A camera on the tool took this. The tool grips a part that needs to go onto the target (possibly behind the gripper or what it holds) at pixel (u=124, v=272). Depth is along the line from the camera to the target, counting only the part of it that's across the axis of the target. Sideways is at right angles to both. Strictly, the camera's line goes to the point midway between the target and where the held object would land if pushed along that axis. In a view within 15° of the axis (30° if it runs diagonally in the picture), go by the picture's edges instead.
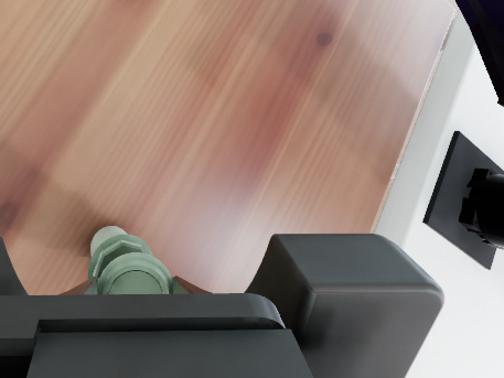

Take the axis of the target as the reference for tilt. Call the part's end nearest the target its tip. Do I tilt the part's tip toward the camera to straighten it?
Yes.
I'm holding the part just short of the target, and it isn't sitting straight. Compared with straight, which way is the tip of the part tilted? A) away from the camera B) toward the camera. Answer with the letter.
A
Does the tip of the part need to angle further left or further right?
Further left
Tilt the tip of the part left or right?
Left
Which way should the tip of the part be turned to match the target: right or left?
Left
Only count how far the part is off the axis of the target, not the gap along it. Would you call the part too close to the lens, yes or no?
No
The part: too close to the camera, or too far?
Too far
